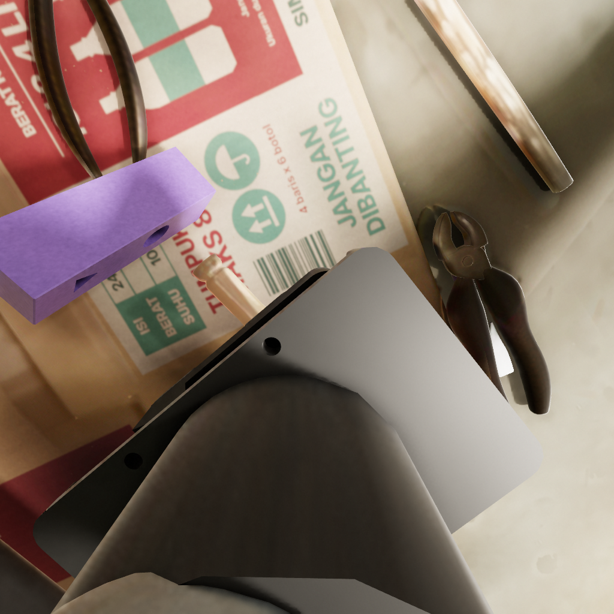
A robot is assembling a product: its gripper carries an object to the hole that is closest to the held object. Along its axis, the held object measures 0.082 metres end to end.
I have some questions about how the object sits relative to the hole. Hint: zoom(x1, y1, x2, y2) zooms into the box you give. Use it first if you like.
zoom(110, 150, 300, 340)
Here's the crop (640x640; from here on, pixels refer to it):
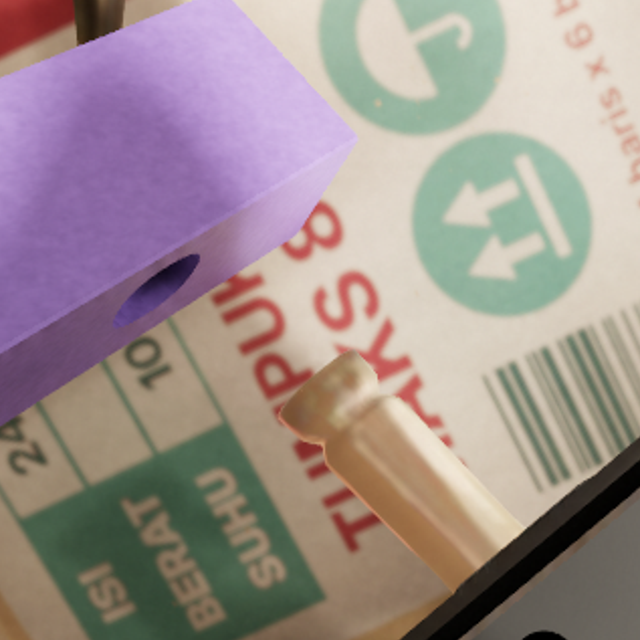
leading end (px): (314, 381)
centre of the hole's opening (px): (156, 290)
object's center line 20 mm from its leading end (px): (411, 480)
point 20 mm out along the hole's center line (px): (261, 395)
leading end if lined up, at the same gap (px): (279, 413)
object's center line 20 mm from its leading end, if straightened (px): (411, 480)
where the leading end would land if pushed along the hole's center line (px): (193, 258)
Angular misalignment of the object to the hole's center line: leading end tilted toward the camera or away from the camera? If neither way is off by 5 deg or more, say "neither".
neither
